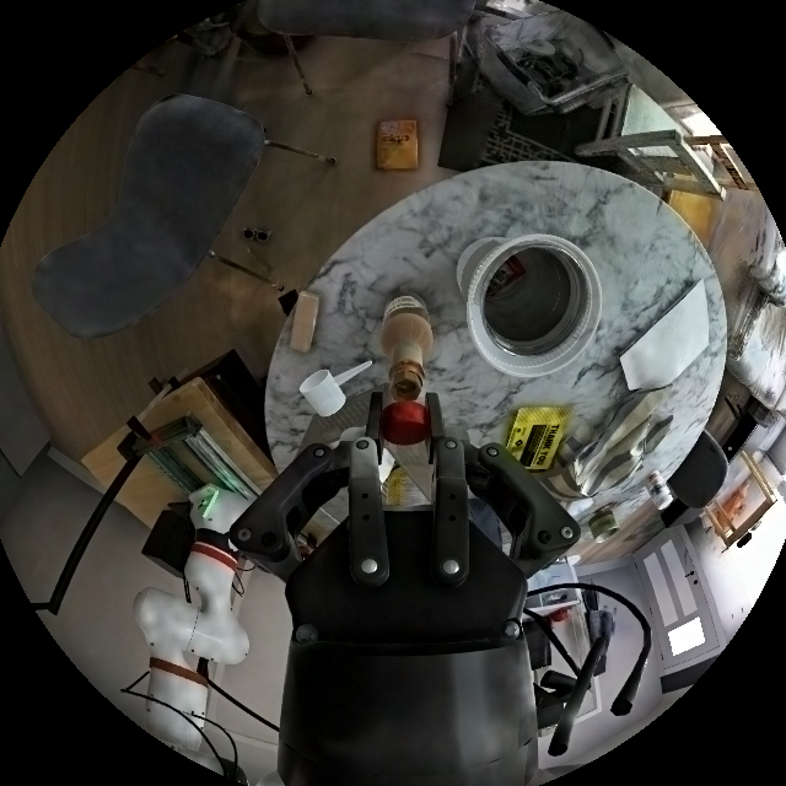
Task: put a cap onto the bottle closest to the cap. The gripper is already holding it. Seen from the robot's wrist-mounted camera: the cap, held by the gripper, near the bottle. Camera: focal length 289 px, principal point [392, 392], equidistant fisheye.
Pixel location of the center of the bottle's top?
[405, 391]

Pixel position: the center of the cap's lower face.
[404, 414]

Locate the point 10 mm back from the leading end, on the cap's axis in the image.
[404, 429]

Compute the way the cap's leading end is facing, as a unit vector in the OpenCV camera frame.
[0.04, -0.75, 0.66]

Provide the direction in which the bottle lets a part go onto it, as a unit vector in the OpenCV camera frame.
[0.04, -0.58, 0.82]

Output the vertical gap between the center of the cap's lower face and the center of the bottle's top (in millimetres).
36.4

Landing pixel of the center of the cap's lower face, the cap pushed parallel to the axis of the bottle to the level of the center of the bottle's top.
[405, 379]

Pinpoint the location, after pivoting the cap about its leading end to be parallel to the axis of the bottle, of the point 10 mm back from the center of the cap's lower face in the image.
[404, 426]

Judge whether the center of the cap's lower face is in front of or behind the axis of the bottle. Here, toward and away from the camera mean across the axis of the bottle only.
in front

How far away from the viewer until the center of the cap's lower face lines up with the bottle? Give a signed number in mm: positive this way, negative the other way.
9.4

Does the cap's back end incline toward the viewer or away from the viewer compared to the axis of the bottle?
away

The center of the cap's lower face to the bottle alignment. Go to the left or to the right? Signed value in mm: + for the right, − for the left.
0.2

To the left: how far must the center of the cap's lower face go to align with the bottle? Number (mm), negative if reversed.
-0.2
